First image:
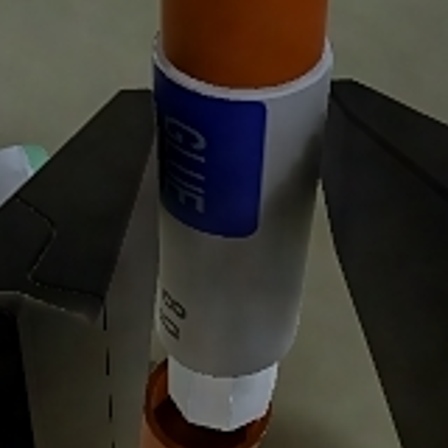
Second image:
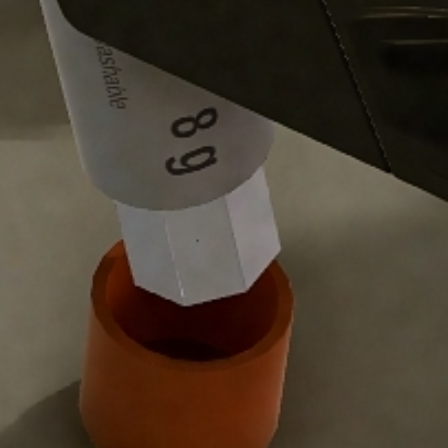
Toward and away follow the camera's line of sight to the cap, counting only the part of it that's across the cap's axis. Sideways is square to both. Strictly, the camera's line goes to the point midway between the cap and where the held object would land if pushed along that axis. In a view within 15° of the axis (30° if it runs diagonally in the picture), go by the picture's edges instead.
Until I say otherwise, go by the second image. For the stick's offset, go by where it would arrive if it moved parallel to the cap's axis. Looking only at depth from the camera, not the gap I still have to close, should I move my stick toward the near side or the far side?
Toward the near side.

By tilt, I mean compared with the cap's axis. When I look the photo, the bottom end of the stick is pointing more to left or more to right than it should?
right

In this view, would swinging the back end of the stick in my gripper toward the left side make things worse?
Yes

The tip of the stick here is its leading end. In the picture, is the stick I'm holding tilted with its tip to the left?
No

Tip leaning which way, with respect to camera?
Away from the camera.

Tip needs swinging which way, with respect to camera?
Toward the camera.
